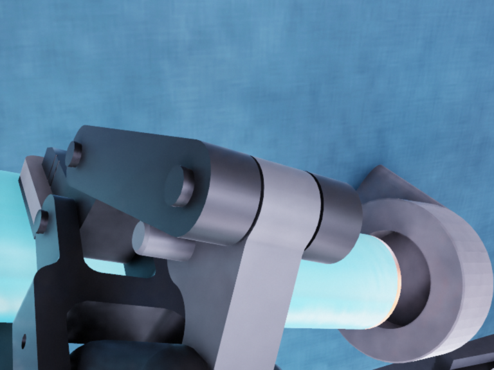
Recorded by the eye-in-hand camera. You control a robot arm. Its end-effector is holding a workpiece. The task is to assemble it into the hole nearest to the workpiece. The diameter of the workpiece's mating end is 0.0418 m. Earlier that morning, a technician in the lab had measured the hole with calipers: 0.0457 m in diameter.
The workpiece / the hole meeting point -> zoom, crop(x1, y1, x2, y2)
crop(294, 170, 494, 370)
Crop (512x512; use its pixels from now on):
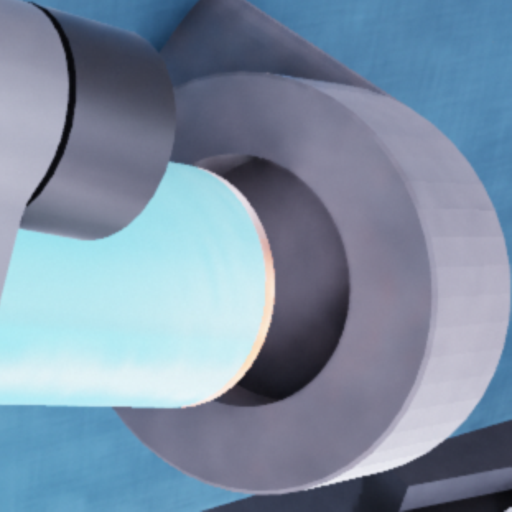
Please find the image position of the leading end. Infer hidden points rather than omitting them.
[176, 284]
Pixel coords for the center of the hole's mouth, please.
[234, 278]
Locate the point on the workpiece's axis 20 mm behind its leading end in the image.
[99, 276]
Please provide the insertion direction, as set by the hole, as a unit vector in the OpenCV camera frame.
[0.71, 0.09, 0.70]
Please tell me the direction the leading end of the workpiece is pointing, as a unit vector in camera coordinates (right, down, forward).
[0.77, 0.17, 0.61]
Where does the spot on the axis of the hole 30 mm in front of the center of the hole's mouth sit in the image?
[138, 282]
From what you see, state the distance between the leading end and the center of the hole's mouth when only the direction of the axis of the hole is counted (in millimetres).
18
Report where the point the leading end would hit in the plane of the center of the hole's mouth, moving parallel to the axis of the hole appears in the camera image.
[233, 282]
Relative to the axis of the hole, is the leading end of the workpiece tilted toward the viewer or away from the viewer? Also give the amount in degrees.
5° toward
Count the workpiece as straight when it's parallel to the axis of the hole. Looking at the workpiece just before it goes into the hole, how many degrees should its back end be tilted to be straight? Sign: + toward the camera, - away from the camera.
+5°
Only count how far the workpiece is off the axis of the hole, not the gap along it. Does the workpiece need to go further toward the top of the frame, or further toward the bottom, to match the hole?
Further toward the top
